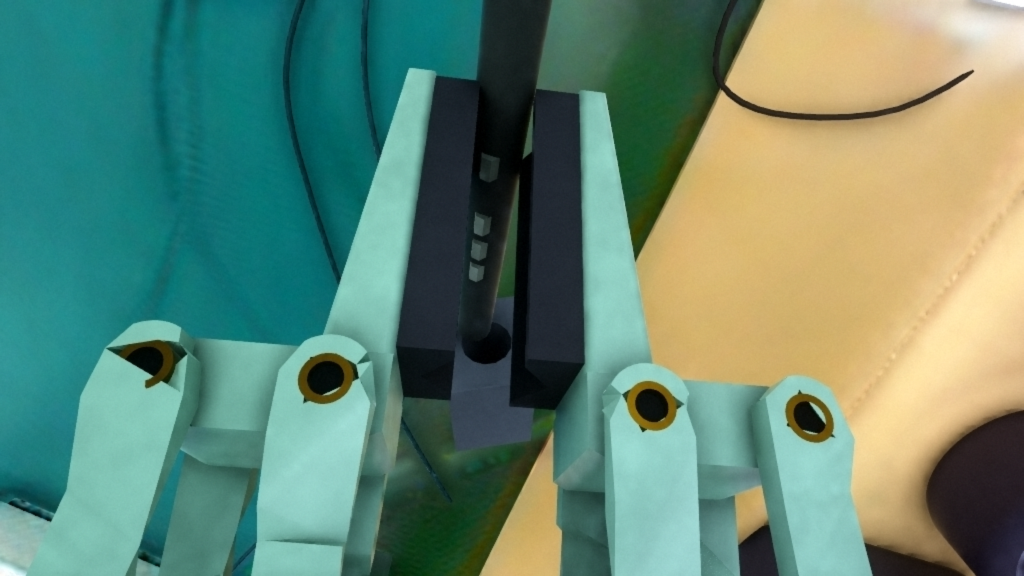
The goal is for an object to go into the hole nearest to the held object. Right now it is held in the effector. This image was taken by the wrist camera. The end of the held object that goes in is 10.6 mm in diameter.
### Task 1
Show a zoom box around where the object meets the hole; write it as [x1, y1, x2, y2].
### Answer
[400, 250, 550, 400]
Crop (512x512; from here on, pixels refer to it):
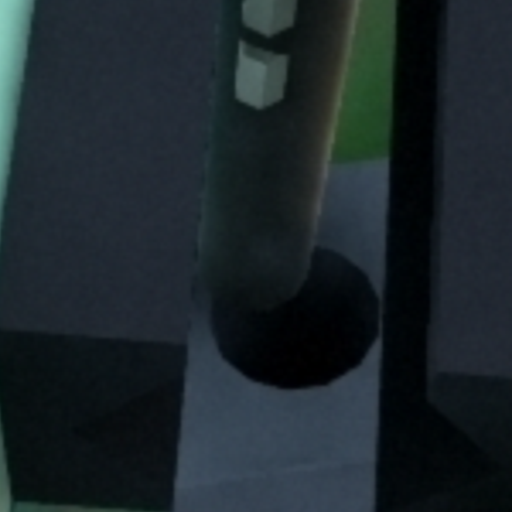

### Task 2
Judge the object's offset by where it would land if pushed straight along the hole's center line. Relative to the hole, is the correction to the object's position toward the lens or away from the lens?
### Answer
Toward the lens

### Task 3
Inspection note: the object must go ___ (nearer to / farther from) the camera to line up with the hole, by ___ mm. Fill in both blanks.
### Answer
Nearer to, 4.8 mm

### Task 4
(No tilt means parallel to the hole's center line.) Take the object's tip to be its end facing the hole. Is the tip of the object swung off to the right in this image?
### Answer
No.

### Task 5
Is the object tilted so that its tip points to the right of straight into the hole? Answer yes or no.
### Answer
no

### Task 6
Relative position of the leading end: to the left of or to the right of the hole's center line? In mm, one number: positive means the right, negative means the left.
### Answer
-3.8

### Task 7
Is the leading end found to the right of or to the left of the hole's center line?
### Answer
left

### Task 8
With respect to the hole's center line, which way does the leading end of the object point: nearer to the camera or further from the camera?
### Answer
further

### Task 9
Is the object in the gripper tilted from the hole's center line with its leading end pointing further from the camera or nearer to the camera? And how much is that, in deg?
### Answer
6.4 degrees further
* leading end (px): [250, 267]
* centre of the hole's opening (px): [295, 314]
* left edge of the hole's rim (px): [208, 319]
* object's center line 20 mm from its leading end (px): [265, 153]
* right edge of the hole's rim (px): [381, 310]
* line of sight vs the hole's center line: 32.4 degrees

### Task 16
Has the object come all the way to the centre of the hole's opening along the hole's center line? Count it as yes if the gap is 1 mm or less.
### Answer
yes
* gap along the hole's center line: 0.8 mm
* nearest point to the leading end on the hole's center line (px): [295, 310]
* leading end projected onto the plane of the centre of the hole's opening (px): [250, 271]
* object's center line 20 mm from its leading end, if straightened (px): [241, 132]
